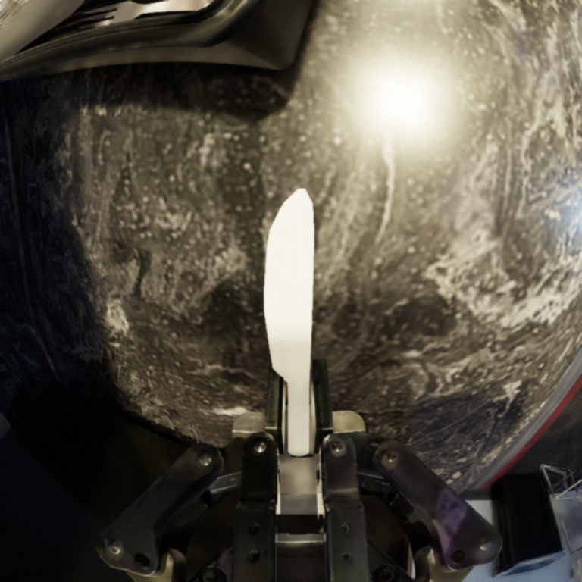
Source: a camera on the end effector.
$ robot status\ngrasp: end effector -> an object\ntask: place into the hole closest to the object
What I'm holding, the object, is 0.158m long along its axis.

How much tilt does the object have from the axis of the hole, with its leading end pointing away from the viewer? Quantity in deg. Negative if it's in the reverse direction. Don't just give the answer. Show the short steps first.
Leading end at x=298, y=455
50 mm back along its center line: x=296, y=417
If it were straight, that would be at x=290, y=404
The difference has a component of 12.1 px toward the viewer
At about 1.47 px/mm, that's 12.1 / 1.47 = 8.2 mm
Its tail end leans asin(8.2 / 50) = 9° that way, so its leading end points away from the viewer
So: 9

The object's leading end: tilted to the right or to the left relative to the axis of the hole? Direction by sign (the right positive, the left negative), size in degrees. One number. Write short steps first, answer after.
Leading end at x=298, y=455
50 mm back along its center line: x=296, y=417
If it were straight, that would be at x=290, y=404
The difference has a component of 4.0 px to the right
At about 2.0 px/mm, that's 4.0 / 2.0 = 2.0 mm
Its tail end leans asin(2.0 / 50) = 2° that way, so its leading end points to the left
So: -2
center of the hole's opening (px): x=302, y=456
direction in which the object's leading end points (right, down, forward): [0.04, 0.82, 0.57]
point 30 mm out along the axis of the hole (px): x=298, y=428
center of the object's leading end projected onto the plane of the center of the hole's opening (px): x=298, y=456
